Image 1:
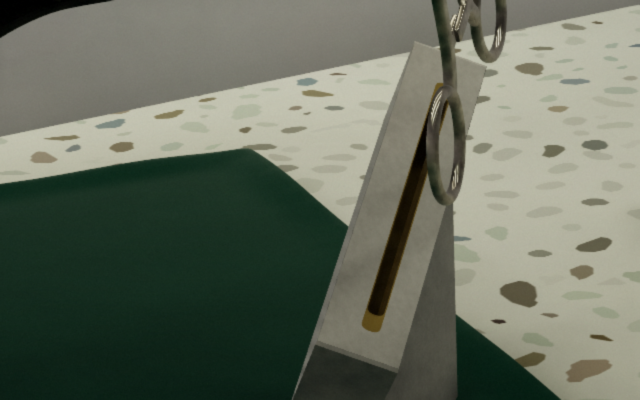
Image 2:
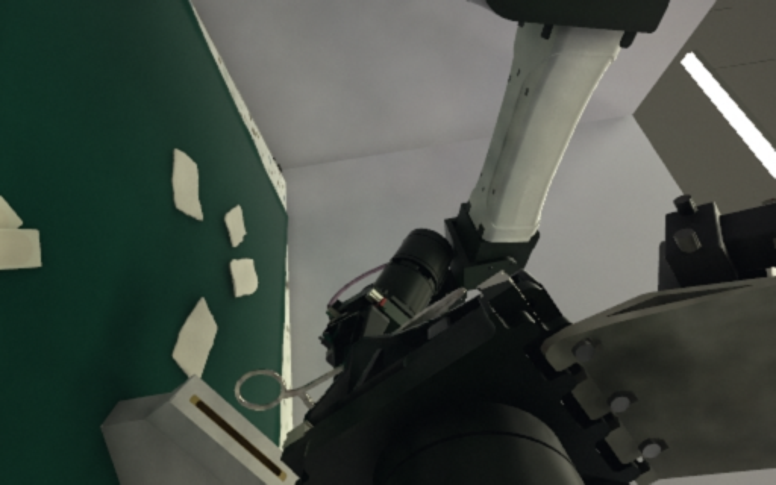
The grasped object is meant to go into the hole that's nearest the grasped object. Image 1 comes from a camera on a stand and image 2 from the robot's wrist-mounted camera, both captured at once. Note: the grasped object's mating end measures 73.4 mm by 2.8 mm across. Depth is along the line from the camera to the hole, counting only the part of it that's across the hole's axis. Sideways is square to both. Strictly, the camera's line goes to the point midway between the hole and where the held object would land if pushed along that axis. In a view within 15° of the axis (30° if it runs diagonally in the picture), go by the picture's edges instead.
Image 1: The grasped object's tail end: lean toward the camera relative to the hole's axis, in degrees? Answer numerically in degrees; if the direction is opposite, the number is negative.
-2
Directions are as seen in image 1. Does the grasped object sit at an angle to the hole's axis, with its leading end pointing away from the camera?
no
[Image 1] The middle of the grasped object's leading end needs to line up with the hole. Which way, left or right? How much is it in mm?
left, 7 mm
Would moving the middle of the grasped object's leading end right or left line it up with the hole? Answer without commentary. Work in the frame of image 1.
left
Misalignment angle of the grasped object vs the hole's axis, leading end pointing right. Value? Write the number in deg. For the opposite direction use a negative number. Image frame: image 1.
27
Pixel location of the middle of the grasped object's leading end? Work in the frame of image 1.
(478, 117)
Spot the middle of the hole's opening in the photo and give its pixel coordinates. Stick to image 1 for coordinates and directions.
(409, 200)
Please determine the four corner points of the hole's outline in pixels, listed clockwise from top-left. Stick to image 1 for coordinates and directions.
(433, 94), (448, 99), (382, 317), (366, 311)
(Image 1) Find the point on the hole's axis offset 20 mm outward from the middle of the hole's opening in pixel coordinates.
(427, 160)
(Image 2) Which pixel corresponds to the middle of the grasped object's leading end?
(269, 432)
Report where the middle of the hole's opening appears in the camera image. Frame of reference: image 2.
(240, 439)
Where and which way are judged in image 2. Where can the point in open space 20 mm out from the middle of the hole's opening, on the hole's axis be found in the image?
(255, 431)
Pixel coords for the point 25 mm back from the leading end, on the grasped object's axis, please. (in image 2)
(303, 407)
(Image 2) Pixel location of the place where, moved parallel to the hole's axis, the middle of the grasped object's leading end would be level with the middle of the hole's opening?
(233, 449)
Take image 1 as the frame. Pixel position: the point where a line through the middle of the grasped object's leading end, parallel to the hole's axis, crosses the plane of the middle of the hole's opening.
(434, 209)
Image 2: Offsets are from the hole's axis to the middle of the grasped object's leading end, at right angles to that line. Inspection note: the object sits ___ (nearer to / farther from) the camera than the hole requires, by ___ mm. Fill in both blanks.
Nearer to, 6 mm
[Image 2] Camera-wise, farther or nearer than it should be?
Nearer
